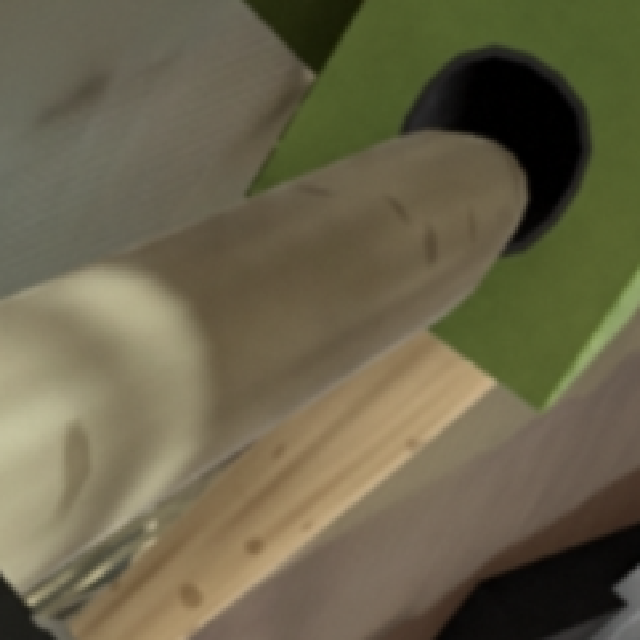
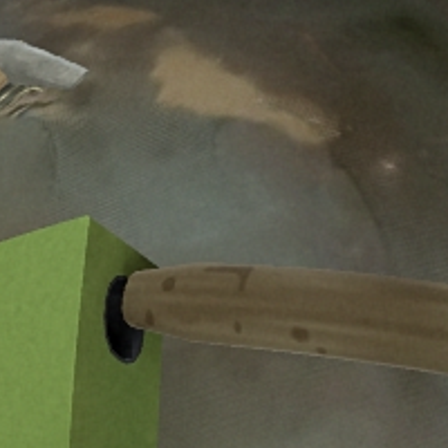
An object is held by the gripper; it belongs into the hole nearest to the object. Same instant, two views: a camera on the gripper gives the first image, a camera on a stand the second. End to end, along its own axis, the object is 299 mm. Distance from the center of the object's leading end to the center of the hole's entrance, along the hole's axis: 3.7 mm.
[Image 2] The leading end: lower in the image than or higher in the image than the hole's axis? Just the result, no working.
Higher

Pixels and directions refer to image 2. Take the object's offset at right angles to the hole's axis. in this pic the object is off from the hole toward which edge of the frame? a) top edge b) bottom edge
a

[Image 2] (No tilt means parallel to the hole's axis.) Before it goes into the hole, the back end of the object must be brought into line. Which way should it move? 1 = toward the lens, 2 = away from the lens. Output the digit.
2

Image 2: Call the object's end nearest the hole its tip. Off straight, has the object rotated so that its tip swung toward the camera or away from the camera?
Away from the camera

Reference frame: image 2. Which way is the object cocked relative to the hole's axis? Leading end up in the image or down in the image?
Up
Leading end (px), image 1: [464, 202]
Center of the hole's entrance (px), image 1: [490, 153]
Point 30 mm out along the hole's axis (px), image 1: [395, 226]
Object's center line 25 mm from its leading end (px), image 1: [403, 236]
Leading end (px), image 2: [136, 299]
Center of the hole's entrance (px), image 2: [125, 319]
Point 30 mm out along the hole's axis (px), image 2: [225, 307]
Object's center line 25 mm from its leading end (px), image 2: [217, 302]
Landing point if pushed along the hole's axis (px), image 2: [125, 301]
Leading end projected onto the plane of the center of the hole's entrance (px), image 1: [475, 194]

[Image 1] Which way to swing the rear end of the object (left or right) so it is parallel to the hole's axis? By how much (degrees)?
Left, 4°

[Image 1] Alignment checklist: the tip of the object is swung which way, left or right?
left

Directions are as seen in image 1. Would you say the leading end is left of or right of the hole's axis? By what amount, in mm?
Left, 2 mm

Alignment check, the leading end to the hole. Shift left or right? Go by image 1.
Right

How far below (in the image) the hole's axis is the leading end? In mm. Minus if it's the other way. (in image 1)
5
